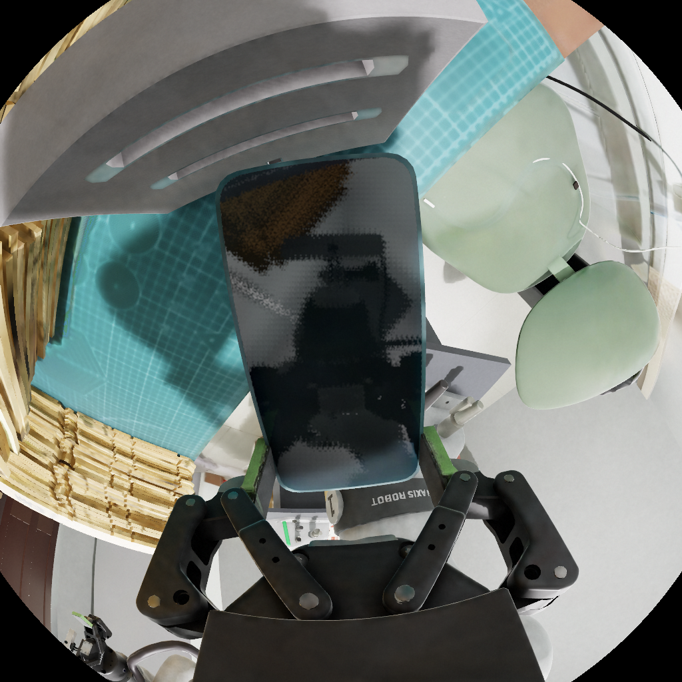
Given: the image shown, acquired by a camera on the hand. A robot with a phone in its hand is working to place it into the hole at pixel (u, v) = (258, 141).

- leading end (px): [311, 158]
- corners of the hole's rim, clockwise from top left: [164, 178], [359, 110], [356, 119], [175, 180]
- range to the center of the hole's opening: 12.7 cm
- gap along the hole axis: 14.6 mm
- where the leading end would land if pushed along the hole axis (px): [302, 127]
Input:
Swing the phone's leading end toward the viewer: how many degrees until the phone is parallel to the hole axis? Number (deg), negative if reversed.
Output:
+3.2
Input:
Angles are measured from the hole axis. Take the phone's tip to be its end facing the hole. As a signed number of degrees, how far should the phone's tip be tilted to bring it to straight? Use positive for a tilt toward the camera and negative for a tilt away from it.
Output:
+3.2°
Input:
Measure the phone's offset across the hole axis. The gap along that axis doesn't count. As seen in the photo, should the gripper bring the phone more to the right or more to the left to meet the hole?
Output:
It should bring it more to the left.
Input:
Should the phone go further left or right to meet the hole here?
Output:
left
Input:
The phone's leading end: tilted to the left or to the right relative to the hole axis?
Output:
right
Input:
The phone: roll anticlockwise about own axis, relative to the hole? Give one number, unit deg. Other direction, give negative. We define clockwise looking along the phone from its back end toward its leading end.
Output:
+0.4
